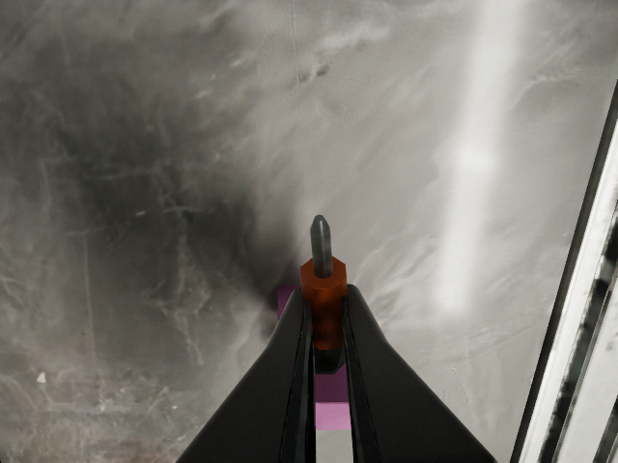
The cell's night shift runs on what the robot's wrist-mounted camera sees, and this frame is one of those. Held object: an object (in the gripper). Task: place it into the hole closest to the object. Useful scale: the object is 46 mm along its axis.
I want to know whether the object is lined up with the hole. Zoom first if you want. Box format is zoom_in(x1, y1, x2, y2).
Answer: zoom_in(220, 210, 470, 460)
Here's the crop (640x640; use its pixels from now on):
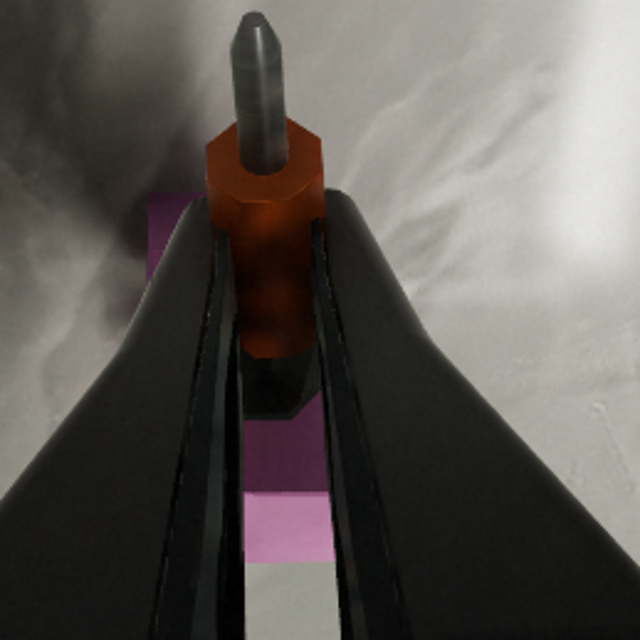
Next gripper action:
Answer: Tilt the object's rear end 9° to the right and 13° toward the viewer, pivoting on its leading end. Shift the object 2.4 mm away from the viewer. Then slide it straight in.
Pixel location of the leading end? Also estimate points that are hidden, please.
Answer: [276, 315]
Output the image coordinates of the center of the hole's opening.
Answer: [262, 359]
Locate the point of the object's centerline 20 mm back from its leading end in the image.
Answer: [267, 199]
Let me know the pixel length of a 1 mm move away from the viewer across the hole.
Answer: 7.6
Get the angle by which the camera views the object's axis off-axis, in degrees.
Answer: 37
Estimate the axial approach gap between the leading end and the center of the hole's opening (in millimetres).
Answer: 20.2
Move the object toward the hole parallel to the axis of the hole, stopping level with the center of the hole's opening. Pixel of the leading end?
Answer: [264, 378]
